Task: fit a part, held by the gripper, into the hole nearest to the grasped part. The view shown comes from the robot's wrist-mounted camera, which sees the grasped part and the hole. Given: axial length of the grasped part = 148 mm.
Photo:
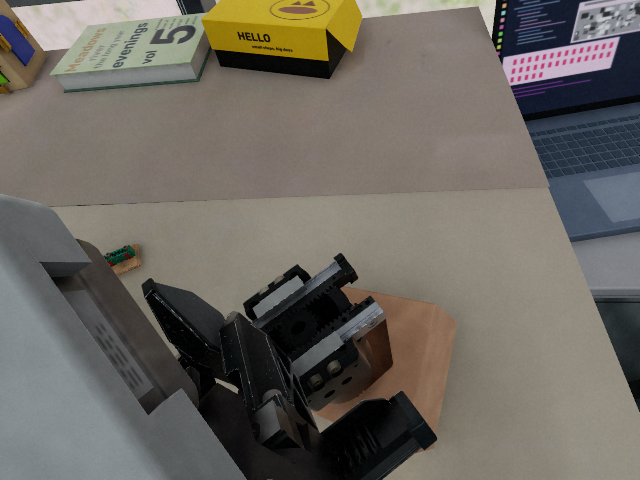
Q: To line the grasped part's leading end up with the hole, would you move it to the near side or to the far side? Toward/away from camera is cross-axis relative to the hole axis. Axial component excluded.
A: near side

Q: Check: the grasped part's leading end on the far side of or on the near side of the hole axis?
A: far side

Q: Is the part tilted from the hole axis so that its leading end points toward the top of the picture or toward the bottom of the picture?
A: down

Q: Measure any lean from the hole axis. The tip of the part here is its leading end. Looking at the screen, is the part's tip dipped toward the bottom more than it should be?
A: Yes

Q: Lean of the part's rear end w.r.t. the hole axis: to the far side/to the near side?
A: near side
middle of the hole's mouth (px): [351, 347]
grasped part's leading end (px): [336, 363]
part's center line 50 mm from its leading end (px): [310, 339]
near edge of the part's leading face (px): [372, 374]
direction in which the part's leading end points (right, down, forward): [0.32, 0.53, 0.79]
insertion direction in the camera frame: [0.53, 0.38, 0.76]
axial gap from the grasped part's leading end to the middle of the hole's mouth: 6.2 mm
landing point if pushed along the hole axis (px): [341, 364]
